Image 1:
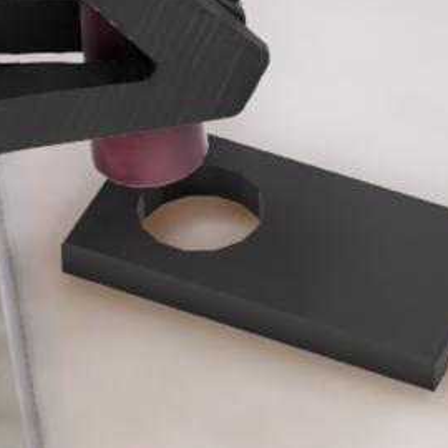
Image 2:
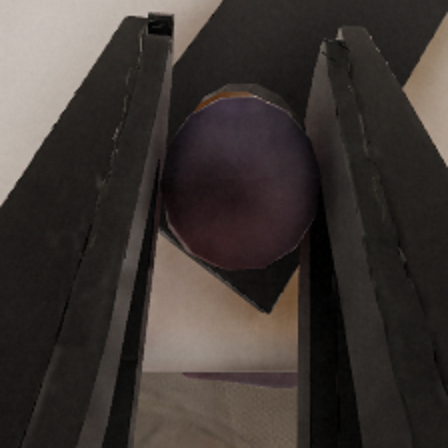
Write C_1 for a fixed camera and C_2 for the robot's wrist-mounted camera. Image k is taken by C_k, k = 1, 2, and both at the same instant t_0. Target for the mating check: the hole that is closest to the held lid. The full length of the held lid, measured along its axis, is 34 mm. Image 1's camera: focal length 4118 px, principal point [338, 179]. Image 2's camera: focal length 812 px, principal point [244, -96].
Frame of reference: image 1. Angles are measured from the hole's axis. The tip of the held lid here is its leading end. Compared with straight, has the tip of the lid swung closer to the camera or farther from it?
closer

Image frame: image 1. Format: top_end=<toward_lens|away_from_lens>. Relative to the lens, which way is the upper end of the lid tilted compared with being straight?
top_end=away_from_lens

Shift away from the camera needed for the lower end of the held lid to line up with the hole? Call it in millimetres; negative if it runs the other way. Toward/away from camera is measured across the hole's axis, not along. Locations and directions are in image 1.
-2.8

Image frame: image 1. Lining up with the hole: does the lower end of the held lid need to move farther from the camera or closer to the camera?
Closer

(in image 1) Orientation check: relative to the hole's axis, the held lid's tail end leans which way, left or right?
Left

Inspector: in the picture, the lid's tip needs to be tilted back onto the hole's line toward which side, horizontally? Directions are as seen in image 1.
Left
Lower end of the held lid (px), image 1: [149, 157]
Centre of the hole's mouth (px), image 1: [200, 207]
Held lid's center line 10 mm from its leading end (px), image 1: [144, 99]
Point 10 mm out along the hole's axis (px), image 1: [200, 156]
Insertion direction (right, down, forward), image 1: [-0.02, 0.73, 0.69]
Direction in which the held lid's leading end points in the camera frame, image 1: [0.05, 0.81, 0.59]
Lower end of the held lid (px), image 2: [226, 194]
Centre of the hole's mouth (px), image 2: [245, 148]
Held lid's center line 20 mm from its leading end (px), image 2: [234, 186]
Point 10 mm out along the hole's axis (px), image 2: [261, 138]
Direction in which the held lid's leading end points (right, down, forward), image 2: [-0.06, 0.37, 0.93]
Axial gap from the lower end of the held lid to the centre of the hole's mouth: 7.4 mm
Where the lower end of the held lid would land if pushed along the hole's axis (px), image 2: [216, 198]
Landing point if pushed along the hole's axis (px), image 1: [150, 194]

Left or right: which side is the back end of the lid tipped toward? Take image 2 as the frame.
Left

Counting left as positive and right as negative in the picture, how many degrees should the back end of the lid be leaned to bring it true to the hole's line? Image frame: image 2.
-8°

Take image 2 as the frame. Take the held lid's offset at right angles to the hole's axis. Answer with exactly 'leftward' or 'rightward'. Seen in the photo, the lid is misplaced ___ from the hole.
leftward
